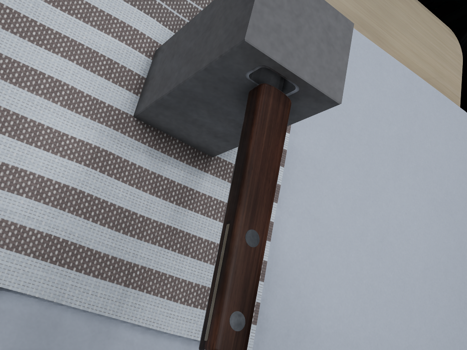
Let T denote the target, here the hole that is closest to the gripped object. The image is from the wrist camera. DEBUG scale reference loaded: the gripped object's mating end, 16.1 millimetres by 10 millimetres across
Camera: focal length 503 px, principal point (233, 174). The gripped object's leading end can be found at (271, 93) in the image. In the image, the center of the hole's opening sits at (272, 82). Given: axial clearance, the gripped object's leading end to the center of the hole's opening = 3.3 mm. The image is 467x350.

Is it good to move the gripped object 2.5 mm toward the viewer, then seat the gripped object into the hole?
Not yet. Swing the gripped object's back end 3.9 degrees away from the viewer, pivoting on its leading end. Then make that move, and push it straight in.
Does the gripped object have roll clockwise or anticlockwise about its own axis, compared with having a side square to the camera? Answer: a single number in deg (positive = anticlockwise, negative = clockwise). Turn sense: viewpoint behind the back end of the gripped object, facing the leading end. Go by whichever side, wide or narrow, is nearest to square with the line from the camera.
-34.1
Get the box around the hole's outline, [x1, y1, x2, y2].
[249, 67, 295, 95]
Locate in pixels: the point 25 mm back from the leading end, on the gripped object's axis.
(260, 148)
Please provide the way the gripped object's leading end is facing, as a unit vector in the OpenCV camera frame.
[0.19, -0.88, 0.45]
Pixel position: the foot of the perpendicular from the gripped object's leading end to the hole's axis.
(270, 89)
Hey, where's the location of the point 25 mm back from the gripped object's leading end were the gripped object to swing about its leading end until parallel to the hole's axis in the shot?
(258, 149)
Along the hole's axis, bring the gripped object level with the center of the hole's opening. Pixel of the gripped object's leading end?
(272, 85)
